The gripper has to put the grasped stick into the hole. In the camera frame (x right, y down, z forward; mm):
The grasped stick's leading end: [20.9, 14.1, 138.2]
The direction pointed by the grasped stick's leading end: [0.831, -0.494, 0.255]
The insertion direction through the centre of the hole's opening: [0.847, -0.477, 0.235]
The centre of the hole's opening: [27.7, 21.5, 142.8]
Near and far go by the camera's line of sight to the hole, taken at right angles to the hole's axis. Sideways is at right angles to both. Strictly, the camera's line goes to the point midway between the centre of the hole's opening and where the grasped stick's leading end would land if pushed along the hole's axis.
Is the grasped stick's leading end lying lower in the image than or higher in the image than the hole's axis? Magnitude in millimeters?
8.7 mm higher
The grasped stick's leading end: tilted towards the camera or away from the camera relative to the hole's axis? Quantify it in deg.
1.0 deg away
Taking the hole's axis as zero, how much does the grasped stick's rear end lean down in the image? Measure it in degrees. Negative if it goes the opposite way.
+1.5
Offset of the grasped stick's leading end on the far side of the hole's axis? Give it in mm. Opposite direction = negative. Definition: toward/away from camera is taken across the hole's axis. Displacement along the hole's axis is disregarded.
-5.8
